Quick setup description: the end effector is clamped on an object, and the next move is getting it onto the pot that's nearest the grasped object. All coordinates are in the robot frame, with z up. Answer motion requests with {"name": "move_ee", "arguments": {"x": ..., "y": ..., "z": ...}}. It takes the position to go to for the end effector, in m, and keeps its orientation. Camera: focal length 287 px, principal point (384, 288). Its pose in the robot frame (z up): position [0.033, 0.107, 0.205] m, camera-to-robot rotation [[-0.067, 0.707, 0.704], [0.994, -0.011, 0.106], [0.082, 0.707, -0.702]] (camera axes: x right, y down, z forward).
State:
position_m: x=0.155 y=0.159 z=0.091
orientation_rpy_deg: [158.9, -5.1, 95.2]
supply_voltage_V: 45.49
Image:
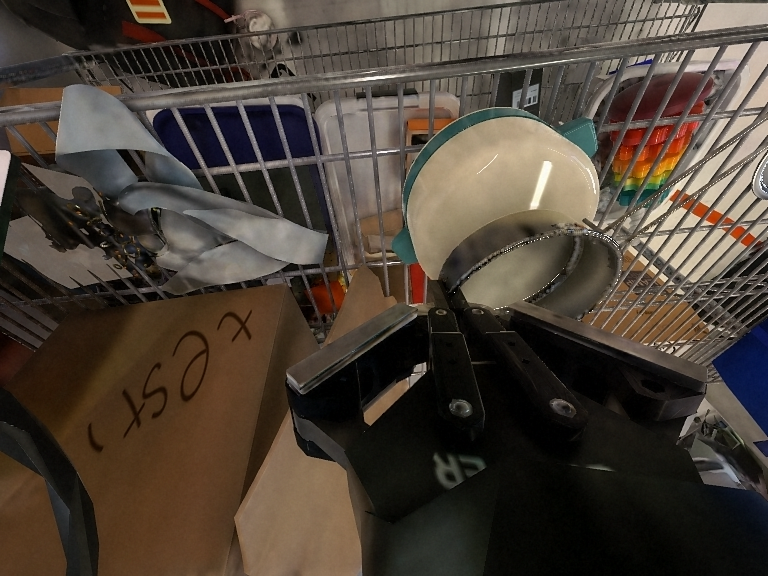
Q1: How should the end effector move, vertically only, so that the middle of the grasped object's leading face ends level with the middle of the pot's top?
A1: {"name": "move_ee", "arguments": {"x": 0.155, "y": 0.159, "z": 0.071}}
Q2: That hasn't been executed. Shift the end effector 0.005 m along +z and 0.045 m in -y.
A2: {"name": "move_ee", "arguments": {"x": 0.155, "y": 0.114, "z": 0.096}}
